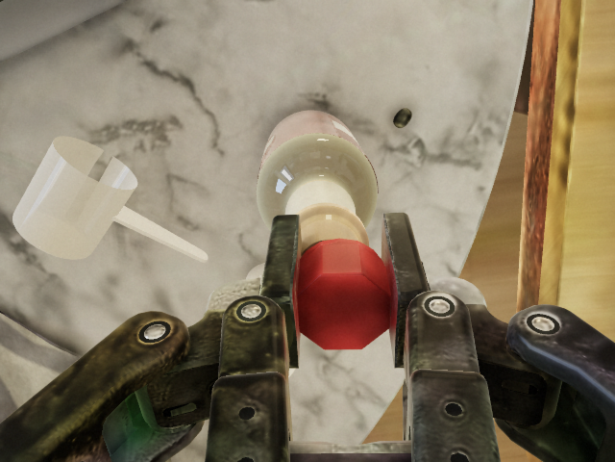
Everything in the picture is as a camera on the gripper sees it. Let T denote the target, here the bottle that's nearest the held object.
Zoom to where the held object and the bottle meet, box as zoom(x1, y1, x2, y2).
zoom(250, 200, 410, 360)
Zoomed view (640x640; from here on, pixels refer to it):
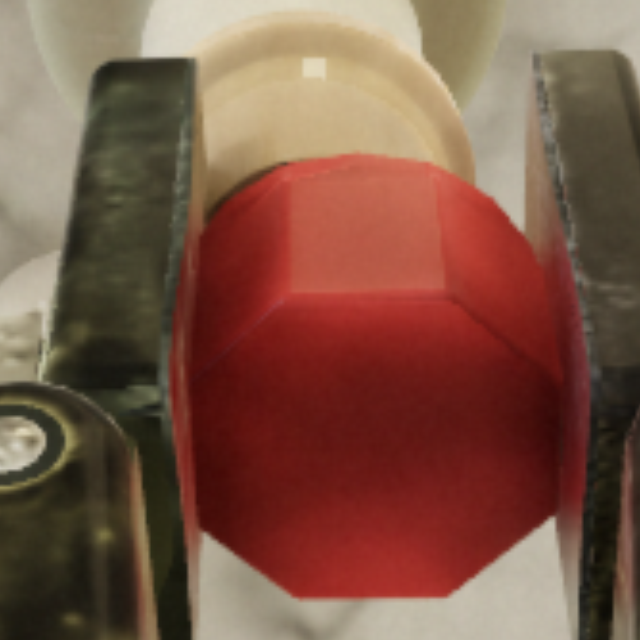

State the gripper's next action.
Swing the held object's rear end 5° right and 13° closer to the camera, pivoting on its leading end. Move the held object 3 mm left. Then push it straight on.
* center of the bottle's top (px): (315, 282)
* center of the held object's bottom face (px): (360, 309)
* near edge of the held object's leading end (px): (329, 153)
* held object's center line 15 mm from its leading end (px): (369, 457)
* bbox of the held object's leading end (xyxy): [177, 151, 545, 456]
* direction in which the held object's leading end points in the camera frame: [0.01, -0.51, 0.86]
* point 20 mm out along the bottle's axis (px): (335, 404)
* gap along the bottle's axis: 6 mm
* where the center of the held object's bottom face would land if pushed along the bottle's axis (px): (353, 275)
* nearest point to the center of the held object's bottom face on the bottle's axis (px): (320, 317)
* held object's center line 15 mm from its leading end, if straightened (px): (380, 404)
